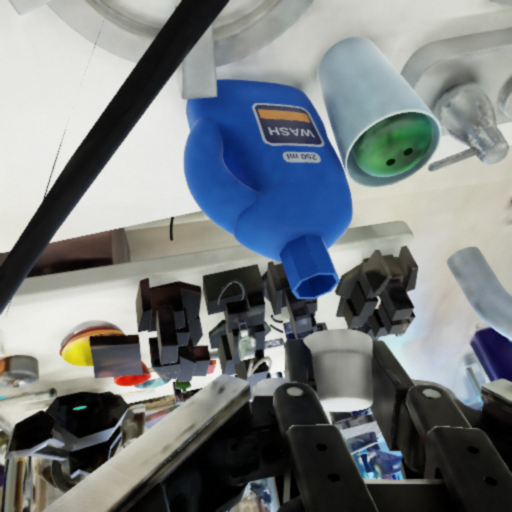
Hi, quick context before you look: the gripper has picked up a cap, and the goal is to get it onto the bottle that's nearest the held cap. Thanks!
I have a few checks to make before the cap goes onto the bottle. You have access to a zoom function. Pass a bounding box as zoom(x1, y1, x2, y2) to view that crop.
zoom(220, 200, 450, 430)
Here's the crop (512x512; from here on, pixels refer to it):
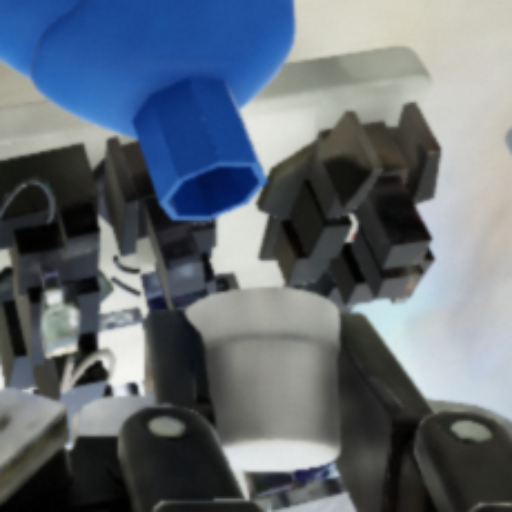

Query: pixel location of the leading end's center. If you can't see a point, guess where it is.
(259, 315)

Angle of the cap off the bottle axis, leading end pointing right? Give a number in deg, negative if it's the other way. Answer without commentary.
15.2

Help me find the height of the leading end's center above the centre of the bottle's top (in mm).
24.5 mm

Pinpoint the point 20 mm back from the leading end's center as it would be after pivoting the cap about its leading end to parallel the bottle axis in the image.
(302, 432)

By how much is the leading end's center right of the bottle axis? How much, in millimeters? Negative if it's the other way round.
0.1

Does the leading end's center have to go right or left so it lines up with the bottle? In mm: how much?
Left, 0.1 mm

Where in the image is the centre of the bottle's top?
(213, 192)

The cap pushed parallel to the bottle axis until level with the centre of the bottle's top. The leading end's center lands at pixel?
(214, 192)

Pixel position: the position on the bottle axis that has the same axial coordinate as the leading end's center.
(258, 315)
